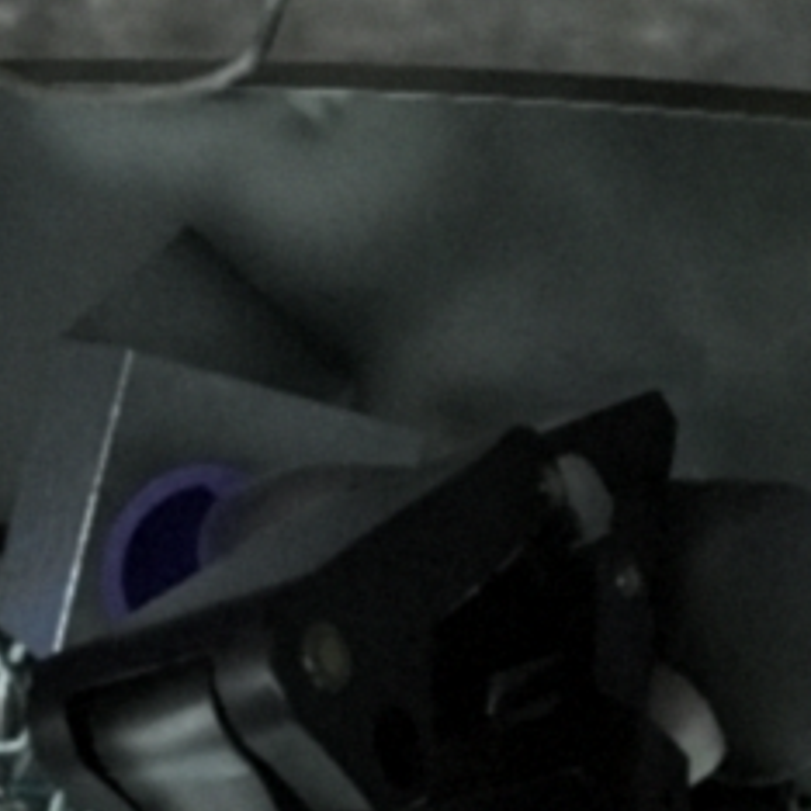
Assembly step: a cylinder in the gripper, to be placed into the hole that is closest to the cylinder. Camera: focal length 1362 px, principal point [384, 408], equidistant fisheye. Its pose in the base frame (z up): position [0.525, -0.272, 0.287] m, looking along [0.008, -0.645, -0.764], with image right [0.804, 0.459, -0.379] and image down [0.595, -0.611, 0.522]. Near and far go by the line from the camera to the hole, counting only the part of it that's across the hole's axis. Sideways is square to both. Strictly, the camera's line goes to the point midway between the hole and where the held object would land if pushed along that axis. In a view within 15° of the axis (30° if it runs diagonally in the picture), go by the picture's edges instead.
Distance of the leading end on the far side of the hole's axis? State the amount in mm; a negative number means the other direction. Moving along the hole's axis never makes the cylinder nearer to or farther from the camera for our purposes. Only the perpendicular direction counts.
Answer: 6.5
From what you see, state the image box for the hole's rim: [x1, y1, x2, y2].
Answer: [121, 485, 277, 653]
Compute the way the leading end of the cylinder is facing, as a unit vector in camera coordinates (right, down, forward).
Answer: [-0.55, -0.01, 0.84]
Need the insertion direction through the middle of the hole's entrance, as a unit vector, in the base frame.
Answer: [-0.48, -0.73, -0.48]
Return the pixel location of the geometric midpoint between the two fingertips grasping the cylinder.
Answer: [675, 545]
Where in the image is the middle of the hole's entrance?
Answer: [201, 570]
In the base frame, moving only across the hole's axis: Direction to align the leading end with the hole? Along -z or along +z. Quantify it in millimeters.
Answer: +z, 9.7 mm
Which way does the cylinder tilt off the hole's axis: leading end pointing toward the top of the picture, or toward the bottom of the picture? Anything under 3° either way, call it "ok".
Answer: down
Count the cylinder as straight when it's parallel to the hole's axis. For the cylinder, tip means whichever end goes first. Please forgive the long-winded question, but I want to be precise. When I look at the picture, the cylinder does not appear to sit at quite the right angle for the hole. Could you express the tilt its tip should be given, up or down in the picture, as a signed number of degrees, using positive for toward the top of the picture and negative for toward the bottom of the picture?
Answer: +4.6°
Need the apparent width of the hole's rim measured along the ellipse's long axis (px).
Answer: 172 px
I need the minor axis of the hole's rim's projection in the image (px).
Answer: 152 px
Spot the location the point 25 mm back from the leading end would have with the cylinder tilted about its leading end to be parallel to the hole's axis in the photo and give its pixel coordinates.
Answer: [303, 566]
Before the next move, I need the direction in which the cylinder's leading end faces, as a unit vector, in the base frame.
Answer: [-0.44, -0.79, -0.44]
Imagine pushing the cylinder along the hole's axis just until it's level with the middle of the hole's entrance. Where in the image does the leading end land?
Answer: [241, 542]
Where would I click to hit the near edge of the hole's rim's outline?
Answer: [128, 539]
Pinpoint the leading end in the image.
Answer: [246, 544]
